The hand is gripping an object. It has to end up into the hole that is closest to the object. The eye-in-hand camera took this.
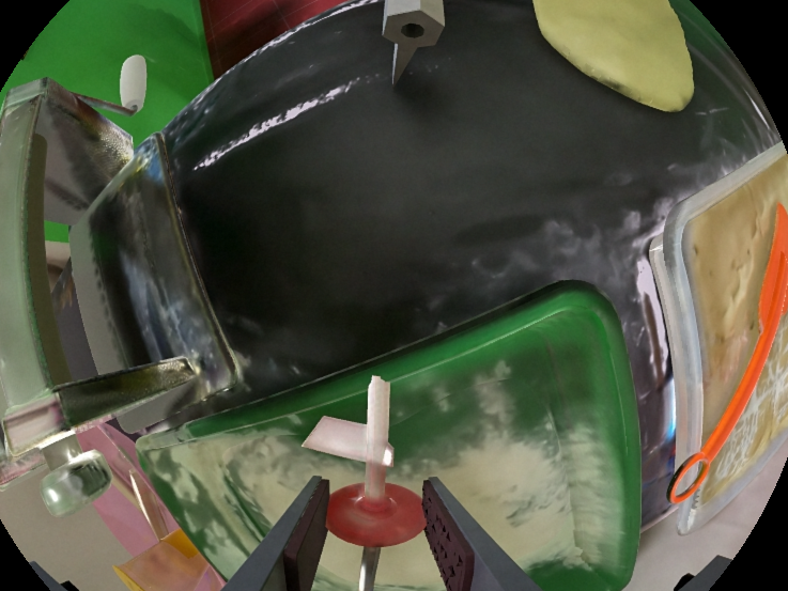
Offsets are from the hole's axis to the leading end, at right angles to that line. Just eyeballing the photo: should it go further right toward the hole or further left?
It should go further right.

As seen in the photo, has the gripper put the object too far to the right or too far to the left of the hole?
It has put it too far to the left.

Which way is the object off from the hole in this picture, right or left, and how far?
Left, 6 mm
